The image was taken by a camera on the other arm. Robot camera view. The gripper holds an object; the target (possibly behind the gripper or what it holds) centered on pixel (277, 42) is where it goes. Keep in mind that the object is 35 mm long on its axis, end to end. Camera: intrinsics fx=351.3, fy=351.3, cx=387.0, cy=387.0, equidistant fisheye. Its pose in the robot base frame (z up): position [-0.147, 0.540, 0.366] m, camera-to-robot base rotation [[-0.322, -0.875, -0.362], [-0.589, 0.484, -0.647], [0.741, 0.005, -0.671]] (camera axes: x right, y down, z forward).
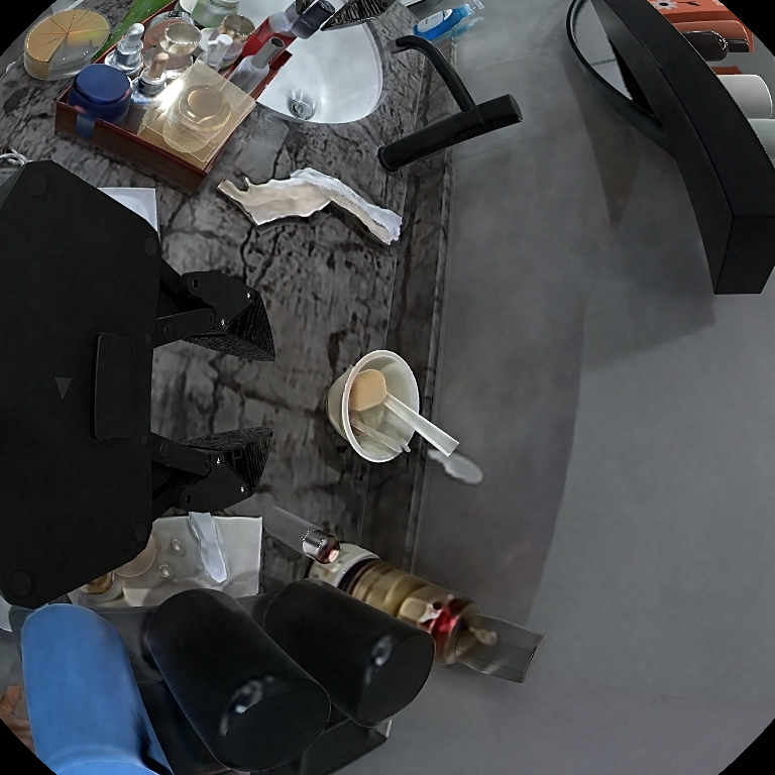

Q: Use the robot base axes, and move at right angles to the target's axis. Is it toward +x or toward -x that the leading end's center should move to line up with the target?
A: +x

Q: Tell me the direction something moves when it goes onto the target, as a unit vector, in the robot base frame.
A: [0.00, 0.00, -1.00]

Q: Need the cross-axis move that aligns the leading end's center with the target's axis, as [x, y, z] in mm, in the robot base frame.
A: [3.5, 6.5, 0.0]

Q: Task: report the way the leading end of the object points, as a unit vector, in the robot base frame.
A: [-0.02, 0.01, -1.00]

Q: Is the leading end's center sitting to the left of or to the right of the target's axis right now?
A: right

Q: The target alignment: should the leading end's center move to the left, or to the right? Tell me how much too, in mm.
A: 7.1 mm left

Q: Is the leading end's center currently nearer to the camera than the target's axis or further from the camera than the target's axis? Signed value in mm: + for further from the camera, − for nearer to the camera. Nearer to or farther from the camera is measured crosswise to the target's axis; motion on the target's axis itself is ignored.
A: 2.0
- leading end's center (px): [299, 31]
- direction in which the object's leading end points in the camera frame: [-0.74, 0.02, 0.67]
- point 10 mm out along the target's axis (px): [284, 35]
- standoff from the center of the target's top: 21.7 mm
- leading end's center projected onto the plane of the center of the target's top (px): [284, 46]
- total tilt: 1°
